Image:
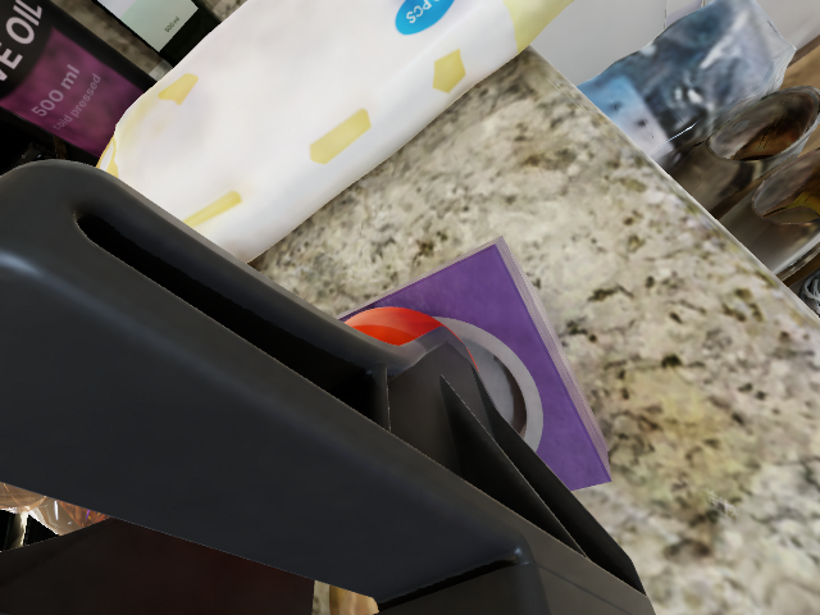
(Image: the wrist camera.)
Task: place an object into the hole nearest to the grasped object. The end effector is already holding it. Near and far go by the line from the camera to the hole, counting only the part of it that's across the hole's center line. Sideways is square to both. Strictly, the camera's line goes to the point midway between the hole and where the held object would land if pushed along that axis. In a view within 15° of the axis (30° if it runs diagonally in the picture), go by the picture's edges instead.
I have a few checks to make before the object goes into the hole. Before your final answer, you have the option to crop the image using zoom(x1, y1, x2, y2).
zoom(200, 130, 620, 550)
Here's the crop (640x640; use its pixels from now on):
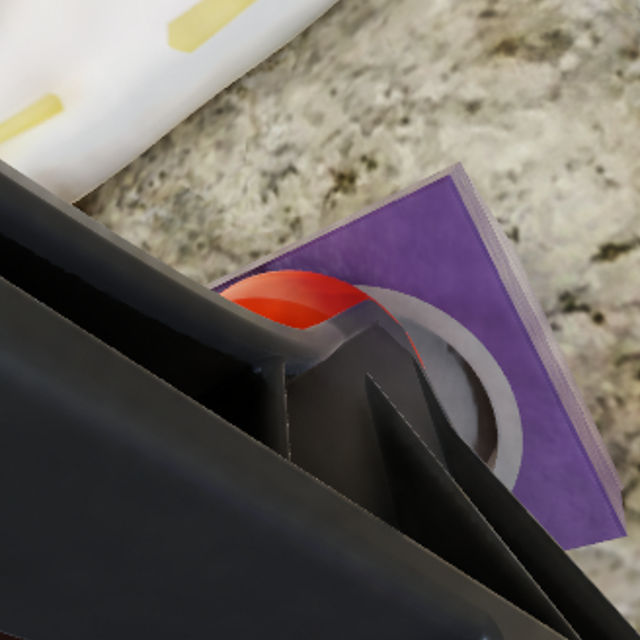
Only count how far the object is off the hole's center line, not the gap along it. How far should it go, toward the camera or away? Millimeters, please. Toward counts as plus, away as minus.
-1.5 mm
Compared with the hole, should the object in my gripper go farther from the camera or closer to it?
It should go farther from the camera.
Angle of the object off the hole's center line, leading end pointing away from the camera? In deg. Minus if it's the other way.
4
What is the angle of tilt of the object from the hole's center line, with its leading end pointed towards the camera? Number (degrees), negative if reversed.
-4
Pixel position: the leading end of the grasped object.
(300, 396)
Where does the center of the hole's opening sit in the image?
(365, 429)
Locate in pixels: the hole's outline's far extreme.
(310, 516)
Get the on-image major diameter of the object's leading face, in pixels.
260
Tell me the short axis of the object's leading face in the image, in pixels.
229
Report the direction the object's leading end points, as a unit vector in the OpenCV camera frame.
[0.26, -0.23, 0.94]
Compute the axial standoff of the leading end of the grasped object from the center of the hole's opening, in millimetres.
4.9
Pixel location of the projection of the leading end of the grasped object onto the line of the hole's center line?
(360, 440)
